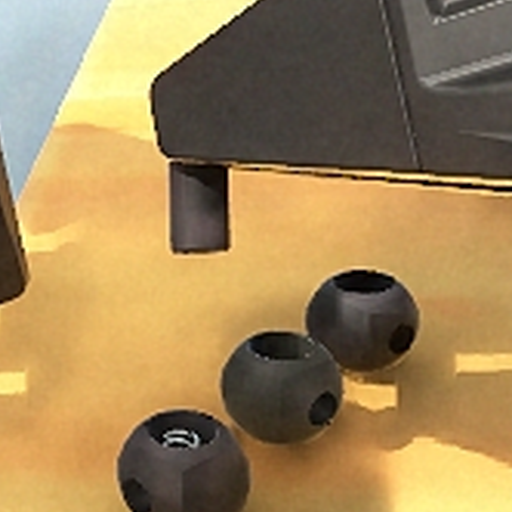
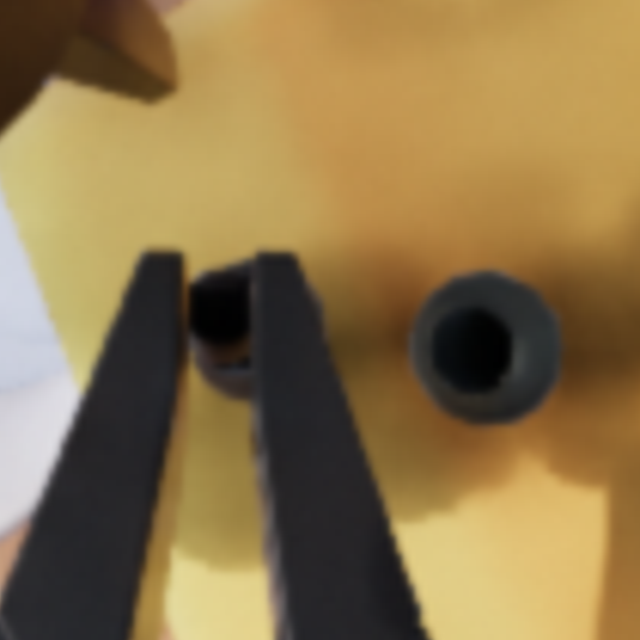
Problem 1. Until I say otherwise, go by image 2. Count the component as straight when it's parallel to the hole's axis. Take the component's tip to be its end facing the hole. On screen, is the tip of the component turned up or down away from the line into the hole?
down

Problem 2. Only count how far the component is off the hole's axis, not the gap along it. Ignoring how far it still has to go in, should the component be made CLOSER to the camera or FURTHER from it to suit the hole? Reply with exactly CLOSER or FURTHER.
FURTHER

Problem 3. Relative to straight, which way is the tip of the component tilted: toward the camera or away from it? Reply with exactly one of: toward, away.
away
